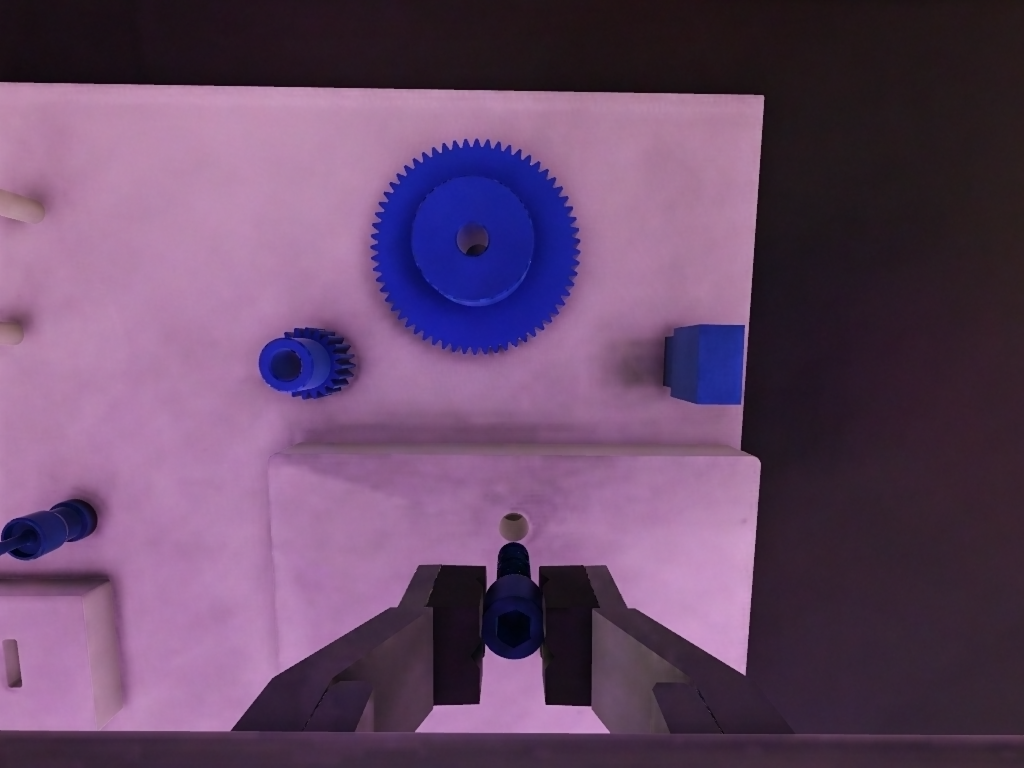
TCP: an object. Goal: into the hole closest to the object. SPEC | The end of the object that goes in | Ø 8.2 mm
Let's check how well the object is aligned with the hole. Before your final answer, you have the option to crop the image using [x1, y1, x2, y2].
[430, 480, 600, 650]
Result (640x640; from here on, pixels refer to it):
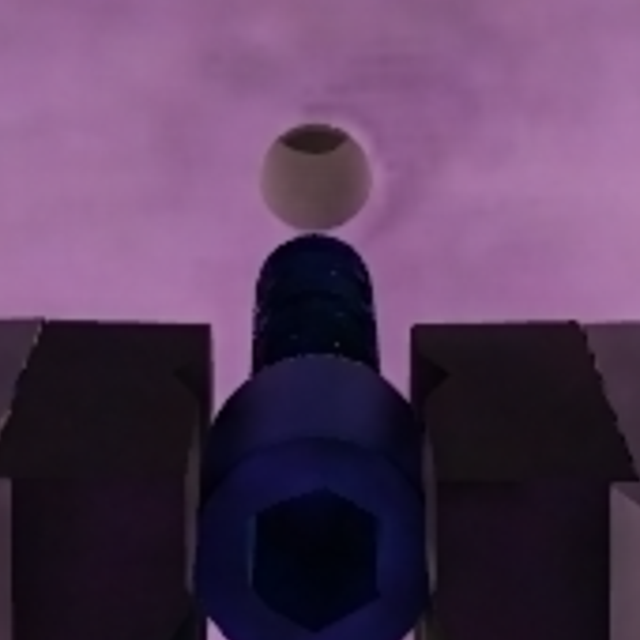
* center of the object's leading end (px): (313, 286)
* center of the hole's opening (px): (315, 178)
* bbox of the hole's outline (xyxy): [260, 125, 370, 230]
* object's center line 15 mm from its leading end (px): (312, 414)
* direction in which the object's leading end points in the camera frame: [0.01, -0.04, 1.00]
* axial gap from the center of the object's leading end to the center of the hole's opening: 16.3 mm
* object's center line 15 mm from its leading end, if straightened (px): (317, 427)
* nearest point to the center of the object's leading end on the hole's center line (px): (319, 289)
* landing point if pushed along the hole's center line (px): (311, 176)
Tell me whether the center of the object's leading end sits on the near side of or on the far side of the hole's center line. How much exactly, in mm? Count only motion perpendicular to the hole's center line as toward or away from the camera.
0.2 mm to the near side
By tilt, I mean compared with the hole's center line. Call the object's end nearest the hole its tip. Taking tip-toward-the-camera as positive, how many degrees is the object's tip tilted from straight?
-3 degrees
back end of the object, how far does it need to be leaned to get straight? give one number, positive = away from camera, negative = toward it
+3°
